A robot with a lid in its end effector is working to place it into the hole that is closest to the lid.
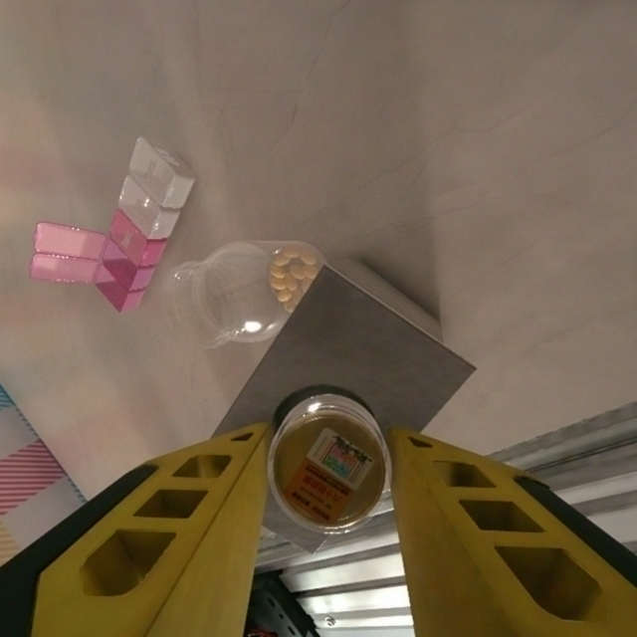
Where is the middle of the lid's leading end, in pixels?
[329, 448]
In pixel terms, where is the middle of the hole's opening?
[323, 434]
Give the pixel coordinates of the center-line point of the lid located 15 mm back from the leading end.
[328, 469]
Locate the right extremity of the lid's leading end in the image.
[383, 451]
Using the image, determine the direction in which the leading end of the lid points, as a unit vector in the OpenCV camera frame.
[0.07, 0.06, 1.00]
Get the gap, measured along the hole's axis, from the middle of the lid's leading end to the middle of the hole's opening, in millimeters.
7.4 mm
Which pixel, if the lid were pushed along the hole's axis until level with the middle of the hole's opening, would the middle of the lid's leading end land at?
[329, 434]
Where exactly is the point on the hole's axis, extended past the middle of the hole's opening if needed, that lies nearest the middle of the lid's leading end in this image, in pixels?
[323, 447]
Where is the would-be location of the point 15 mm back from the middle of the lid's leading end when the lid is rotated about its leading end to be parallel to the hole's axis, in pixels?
[329, 482]
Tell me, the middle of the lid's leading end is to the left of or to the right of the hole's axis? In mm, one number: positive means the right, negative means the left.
+2.4
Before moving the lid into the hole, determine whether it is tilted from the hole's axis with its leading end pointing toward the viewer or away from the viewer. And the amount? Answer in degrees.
away, 15.9 degrees
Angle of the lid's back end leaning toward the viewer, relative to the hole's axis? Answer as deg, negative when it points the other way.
+15.9
